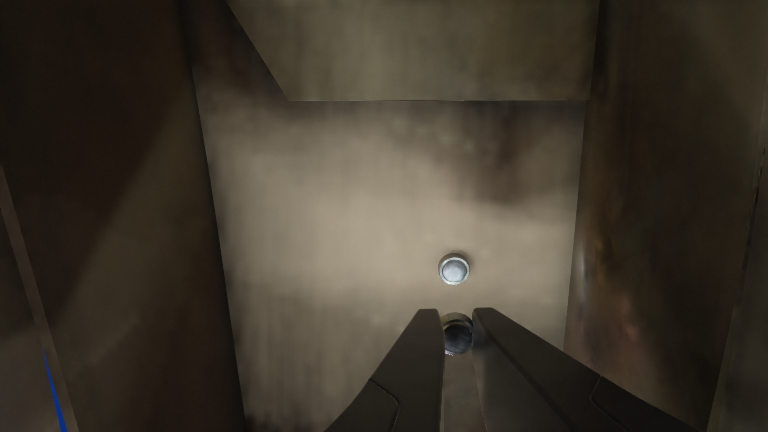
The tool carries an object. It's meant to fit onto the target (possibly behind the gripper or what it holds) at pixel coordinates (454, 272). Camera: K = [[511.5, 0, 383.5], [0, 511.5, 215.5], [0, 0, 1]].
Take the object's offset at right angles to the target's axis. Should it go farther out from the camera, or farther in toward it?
Farther out from the camera, 3 mm.
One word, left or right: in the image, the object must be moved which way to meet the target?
right
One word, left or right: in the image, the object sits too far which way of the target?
left
